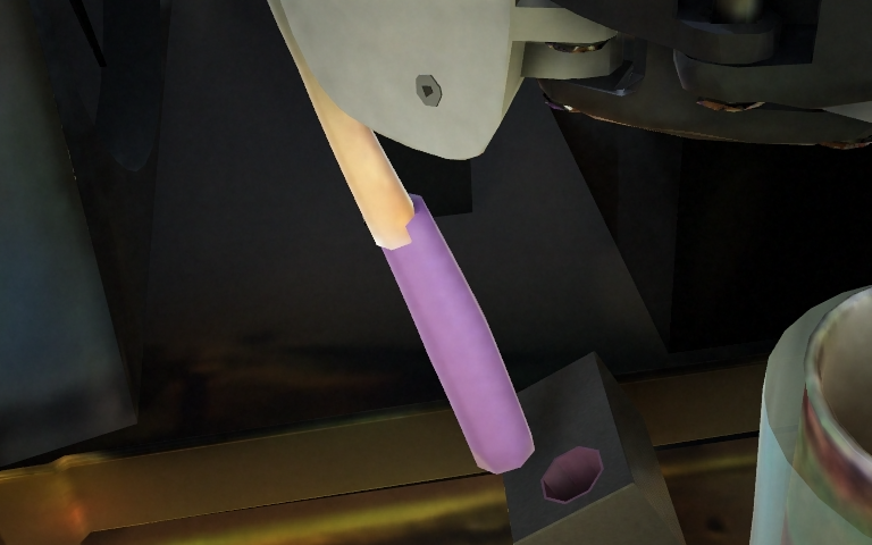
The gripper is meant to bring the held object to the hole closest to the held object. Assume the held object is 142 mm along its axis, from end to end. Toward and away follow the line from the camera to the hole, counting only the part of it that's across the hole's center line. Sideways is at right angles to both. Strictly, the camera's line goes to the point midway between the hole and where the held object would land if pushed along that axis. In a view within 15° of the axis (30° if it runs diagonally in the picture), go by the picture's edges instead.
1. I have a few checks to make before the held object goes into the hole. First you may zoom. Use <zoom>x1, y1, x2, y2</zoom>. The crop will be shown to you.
<zoom>280, 185, 640, 545</zoom>
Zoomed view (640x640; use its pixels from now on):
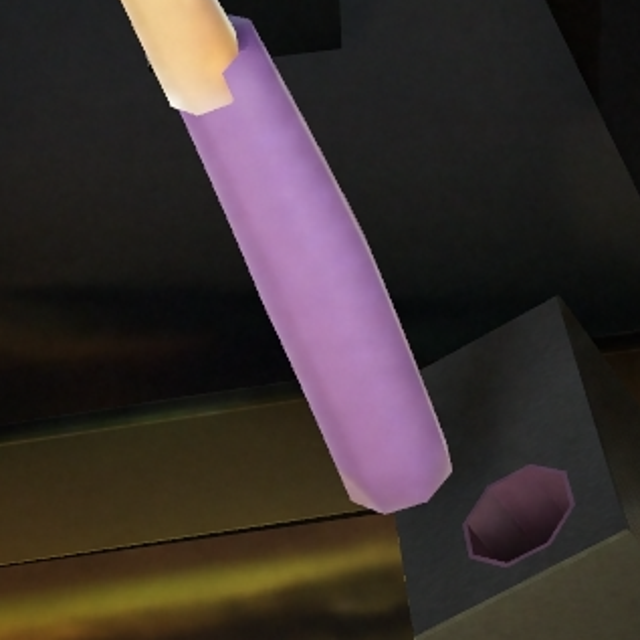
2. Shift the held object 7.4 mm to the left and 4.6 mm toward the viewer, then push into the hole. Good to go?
No. That move goes the wrong way. Swing the held object's tail end 13° to the left and 9° away from the viewer, pivoting on its leading end. Move the held object 7.4 mm to the right and 4.6 mm toward the viewer. Then guide it straight in.
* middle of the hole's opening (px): (517, 514)
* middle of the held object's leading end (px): (399, 471)
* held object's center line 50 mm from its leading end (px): (262, 134)
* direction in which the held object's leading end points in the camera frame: [0.31, 0.76, 0.57]
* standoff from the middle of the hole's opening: 12.1 mm
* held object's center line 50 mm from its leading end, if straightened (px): (146, 167)
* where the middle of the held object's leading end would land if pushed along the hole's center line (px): (452, 535)
